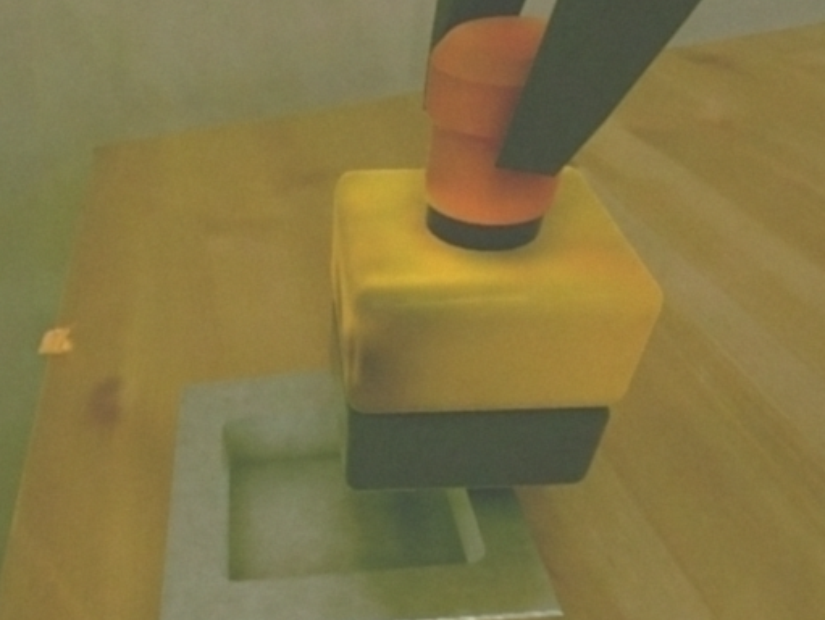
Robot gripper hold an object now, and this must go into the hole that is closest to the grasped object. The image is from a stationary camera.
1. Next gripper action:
Tilt the object's tail end 3.6° to the left, pivoting on its lower end. Move the object 33.4 mm to the left and 25.5 mm toward the viewer. Then push it straight in.

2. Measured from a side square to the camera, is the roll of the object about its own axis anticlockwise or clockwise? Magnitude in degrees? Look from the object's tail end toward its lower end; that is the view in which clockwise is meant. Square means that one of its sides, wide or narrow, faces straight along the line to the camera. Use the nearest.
16.1° anticlockwise

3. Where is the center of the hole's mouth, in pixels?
[337, 481]

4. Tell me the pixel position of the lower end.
[444, 416]

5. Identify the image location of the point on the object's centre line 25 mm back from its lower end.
[456, 352]

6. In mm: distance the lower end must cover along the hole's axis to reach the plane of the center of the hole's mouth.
6.4 mm

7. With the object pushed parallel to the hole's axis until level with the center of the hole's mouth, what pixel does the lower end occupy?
[442, 432]
